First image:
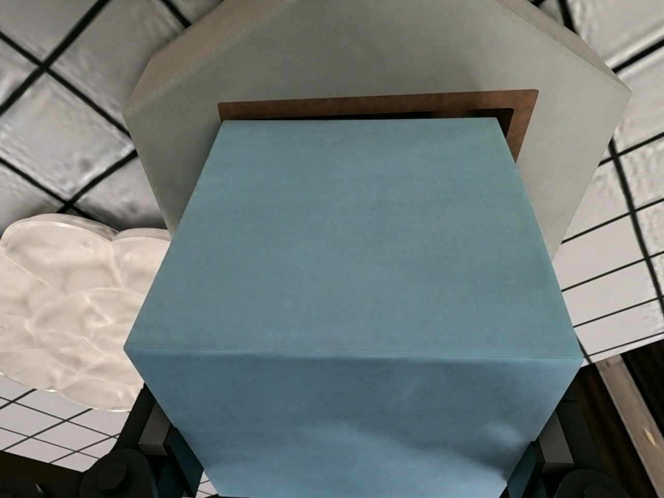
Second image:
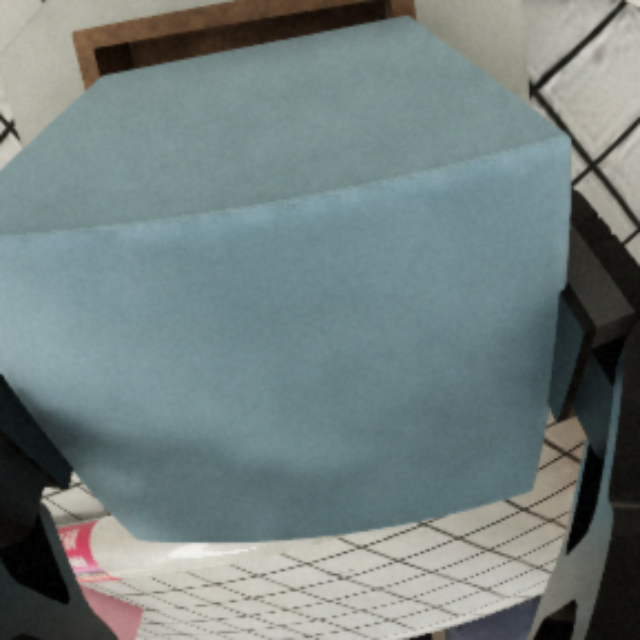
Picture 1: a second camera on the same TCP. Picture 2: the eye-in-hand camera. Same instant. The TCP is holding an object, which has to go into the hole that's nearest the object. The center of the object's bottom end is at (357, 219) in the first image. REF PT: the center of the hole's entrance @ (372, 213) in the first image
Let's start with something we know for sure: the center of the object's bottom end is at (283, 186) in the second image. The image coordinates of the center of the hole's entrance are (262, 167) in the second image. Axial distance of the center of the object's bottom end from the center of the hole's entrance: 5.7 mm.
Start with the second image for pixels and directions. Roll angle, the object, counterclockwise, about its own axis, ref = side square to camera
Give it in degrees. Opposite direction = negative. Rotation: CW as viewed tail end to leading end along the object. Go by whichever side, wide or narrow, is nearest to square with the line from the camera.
10
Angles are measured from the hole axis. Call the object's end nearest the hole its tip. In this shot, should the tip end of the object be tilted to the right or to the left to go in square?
It should be tilted to the right.
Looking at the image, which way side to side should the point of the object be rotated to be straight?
Right
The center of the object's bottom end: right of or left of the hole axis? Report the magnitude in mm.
6 mm right
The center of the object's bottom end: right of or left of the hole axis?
Right
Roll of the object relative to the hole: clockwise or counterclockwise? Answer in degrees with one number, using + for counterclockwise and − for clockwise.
1
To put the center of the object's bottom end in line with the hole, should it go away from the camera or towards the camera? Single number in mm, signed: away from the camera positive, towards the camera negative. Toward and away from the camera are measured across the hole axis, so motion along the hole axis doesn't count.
-1
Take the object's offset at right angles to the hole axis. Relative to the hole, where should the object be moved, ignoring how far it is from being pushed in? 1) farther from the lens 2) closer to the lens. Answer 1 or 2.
2
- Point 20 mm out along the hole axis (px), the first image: (378, 259)
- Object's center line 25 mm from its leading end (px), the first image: (355, 279)
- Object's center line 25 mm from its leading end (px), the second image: (284, 244)
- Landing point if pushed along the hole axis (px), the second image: (285, 176)
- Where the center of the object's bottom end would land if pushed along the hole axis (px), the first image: (356, 207)
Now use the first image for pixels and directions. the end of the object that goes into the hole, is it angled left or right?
right
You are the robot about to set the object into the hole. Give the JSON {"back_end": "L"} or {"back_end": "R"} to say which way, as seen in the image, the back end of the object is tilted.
{"back_end": "L"}
